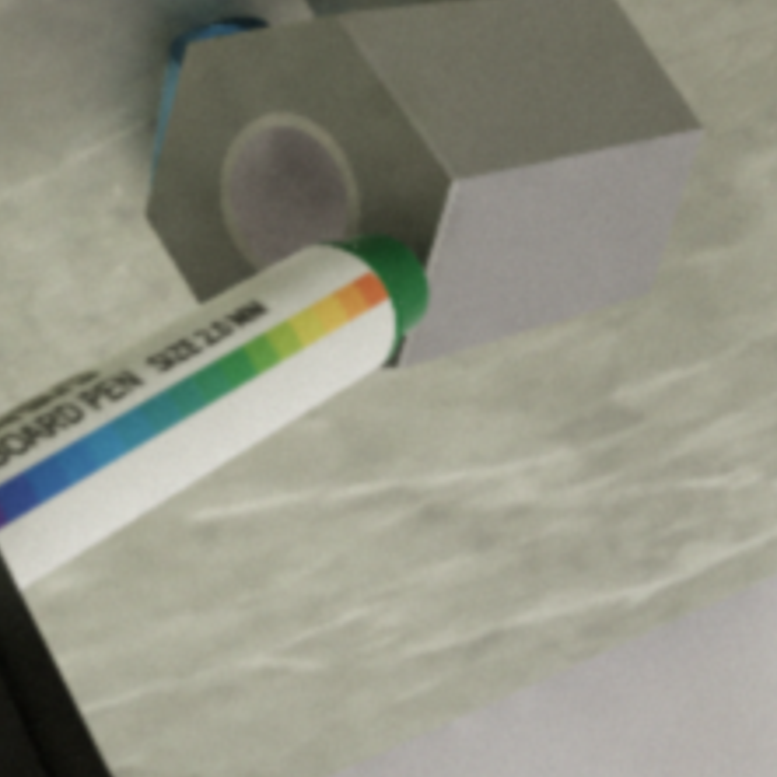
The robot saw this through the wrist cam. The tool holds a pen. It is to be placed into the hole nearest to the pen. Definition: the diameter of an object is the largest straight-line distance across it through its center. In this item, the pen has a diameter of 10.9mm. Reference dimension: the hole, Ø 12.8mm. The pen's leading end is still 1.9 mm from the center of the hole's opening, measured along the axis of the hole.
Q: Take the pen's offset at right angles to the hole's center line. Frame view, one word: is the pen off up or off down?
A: down
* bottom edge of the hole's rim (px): x=306, y=271
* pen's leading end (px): x=384, y=282
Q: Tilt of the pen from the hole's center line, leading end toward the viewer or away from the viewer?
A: away
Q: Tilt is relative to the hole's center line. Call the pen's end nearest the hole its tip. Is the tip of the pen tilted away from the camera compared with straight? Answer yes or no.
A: yes
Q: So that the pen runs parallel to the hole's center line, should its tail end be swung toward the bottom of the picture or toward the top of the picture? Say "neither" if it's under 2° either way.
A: up
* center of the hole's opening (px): x=287, y=199
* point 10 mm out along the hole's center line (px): x=213, y=214
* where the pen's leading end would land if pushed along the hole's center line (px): x=398, y=278
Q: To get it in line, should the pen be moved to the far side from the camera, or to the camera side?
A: To the far side from the camera, 9 mm.
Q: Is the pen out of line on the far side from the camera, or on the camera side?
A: On the camera side, 9 mm.
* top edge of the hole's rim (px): x=269, y=127
